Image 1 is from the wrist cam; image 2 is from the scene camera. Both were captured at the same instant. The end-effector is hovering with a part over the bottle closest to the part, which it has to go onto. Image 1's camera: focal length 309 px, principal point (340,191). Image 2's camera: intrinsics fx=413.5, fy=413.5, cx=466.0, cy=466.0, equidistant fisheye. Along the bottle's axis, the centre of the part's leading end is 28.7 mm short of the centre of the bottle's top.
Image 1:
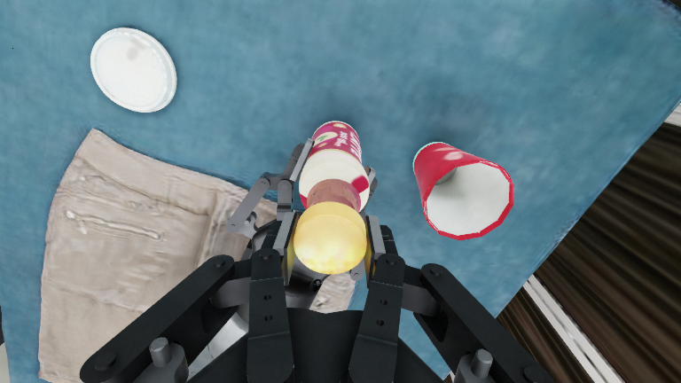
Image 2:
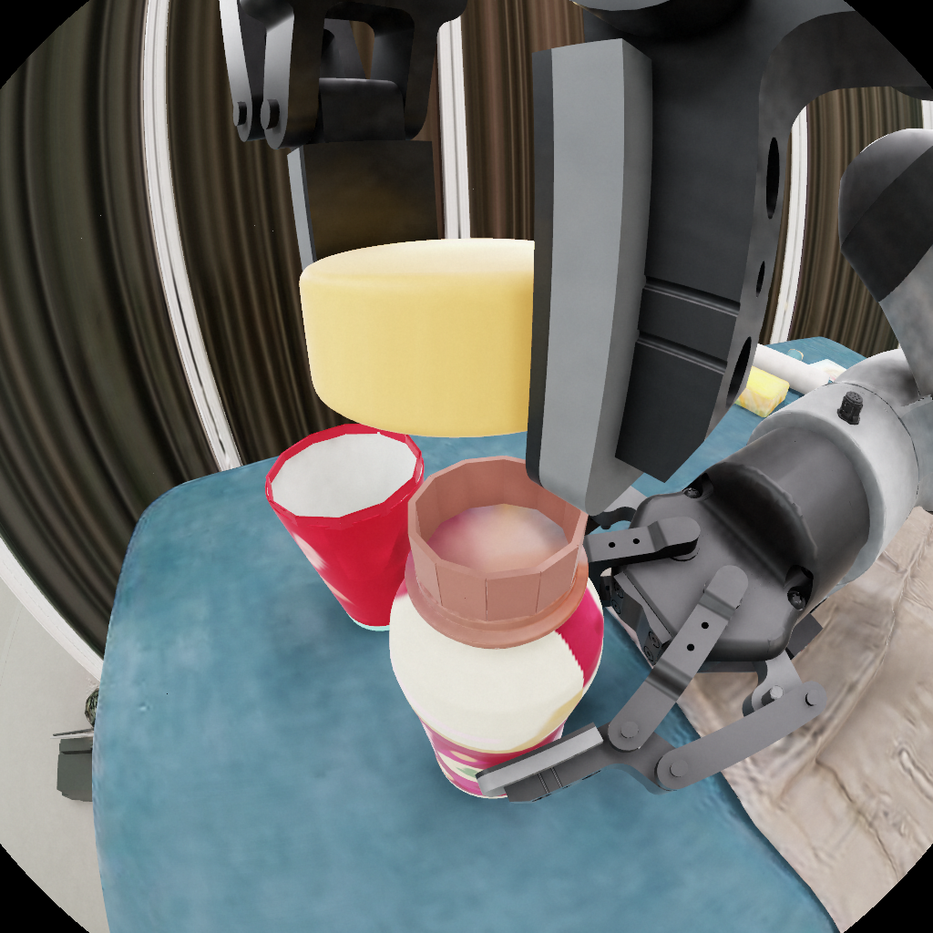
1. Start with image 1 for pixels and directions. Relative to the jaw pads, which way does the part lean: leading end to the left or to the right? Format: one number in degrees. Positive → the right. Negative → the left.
0
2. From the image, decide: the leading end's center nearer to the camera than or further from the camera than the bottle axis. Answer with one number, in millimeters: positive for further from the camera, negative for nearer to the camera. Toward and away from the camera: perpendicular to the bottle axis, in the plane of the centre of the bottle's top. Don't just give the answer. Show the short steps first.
Image 1: leading end at (331,229), bottle at (333,215)
Image 2: leading end at (459,371), bottle at (497,506)
Let g be the gap along the axis, d the offset away from image 1's camera, and s the offset to the right in image 1
s ≈ -0.3 mm
In image 1 it looks 7.7 mm out along the axis: 0.5 g + 0.87 d = 7.7
In image 2 it looks 17.5 mm out along the axis: 0.74 g + 0.48 d + 0.47 s = 17.5
Solving: g = 28.9 mm, d = -7.7 mm
So: -7.7
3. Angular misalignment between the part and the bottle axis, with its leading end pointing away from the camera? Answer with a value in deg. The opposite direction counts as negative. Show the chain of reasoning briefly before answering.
If it were straight, the part would be seen about 32° from end-on
It's seen about 35° from end-on
Its back end leans 35 - 32 = 3° further from the camera, so its leading end points nearer to the camera
So: -3
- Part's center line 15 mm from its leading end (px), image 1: (330,245)
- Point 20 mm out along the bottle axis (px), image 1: (332,232)
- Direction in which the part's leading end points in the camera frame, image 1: [0.01, -0.47, 0.88]
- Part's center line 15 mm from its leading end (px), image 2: (458,258)
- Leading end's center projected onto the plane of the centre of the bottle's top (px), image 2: (467,527)
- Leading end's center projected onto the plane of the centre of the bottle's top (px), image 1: (333,205)
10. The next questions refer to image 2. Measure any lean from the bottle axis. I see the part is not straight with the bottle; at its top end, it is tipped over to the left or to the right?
It is tipped to the right.
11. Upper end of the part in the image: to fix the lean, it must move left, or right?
left
